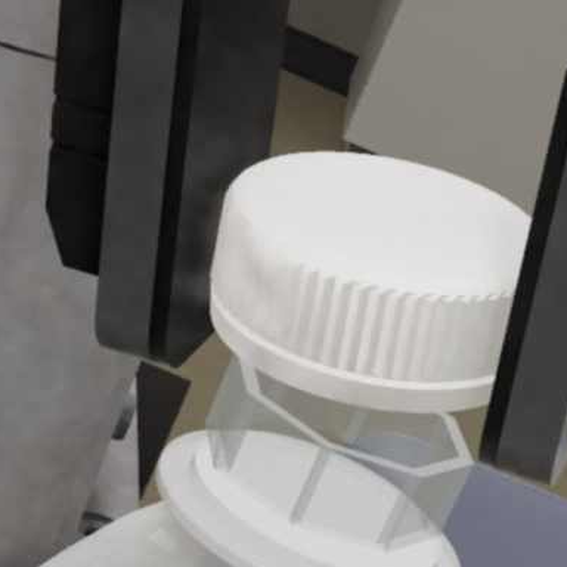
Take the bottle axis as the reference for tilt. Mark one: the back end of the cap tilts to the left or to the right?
left
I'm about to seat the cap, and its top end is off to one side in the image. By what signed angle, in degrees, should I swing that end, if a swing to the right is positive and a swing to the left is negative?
11.9°
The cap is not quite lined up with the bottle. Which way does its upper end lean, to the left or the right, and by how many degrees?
To the left, 11.9°
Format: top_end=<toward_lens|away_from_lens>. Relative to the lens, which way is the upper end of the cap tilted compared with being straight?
top_end=toward_lens
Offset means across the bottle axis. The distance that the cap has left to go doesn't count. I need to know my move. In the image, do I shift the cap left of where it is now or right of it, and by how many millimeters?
Right of it, 1 mm
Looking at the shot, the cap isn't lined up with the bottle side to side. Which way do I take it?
Right
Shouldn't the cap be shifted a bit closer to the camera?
No
